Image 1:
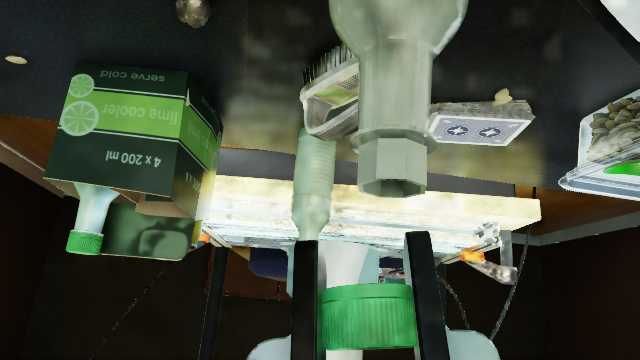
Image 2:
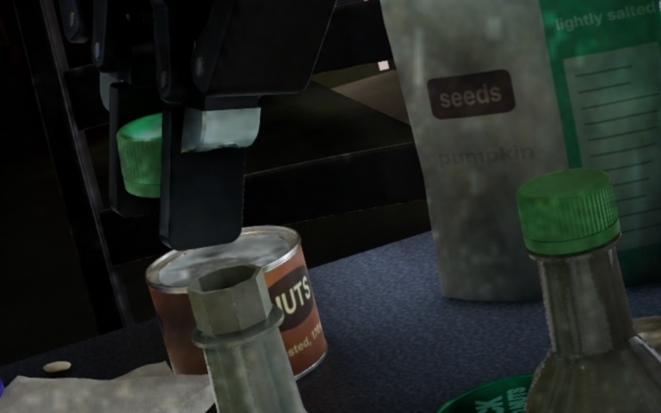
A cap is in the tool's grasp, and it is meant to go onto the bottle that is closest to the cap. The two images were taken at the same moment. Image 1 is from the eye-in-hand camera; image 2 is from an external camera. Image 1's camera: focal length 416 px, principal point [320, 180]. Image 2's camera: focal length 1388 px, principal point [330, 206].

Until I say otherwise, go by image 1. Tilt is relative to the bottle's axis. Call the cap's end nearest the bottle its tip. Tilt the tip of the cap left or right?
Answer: Right

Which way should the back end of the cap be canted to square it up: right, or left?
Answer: It should be canted left.

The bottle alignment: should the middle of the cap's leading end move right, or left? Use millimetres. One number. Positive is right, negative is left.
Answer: 6.3

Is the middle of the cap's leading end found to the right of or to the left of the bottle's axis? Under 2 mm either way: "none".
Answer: Left

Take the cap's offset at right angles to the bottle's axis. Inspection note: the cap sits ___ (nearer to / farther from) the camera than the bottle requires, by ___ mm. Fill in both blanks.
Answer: Farther from, 4.0 mm

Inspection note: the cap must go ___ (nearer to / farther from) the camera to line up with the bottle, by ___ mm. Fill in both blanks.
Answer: Nearer to, 4.0 mm

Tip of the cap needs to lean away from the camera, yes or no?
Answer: No
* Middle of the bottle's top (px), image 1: [391, 189]
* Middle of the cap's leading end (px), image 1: [365, 289]
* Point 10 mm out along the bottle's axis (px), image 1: [390, 222]
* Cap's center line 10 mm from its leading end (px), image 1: [368, 326]
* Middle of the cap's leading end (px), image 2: [173, 180]
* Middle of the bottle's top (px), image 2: [224, 278]
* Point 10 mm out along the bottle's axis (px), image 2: [215, 244]
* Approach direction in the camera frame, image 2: [0.23, 0.93, 0.28]
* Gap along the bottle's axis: 29.2 mm
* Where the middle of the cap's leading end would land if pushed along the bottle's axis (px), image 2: [201, 279]
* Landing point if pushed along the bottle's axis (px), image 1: [370, 191]

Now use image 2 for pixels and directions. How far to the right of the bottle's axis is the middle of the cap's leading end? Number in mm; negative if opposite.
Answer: -6.2

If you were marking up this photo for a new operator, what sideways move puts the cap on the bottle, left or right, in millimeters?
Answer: Right, 6.2 mm
